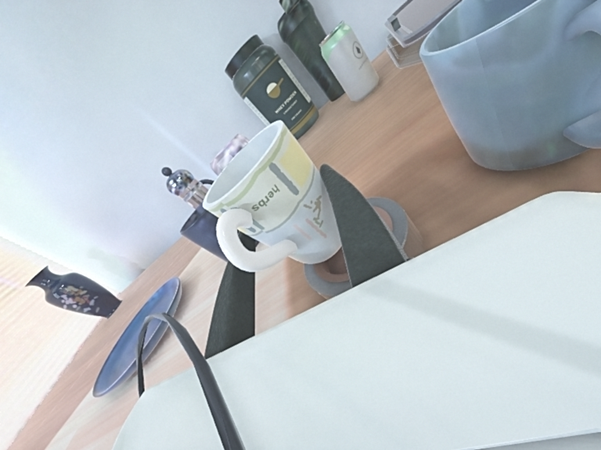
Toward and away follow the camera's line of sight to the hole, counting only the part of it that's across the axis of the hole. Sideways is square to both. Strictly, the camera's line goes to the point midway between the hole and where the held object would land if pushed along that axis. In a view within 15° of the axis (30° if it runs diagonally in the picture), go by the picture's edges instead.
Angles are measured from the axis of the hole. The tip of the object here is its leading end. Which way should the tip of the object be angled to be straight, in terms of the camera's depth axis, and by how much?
Toward the camera, 4°
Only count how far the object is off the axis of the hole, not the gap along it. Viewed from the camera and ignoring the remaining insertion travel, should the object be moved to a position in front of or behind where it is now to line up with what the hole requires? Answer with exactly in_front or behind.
in_front
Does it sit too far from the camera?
Yes.
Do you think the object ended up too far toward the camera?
No
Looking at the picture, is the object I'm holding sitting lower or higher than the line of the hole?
lower
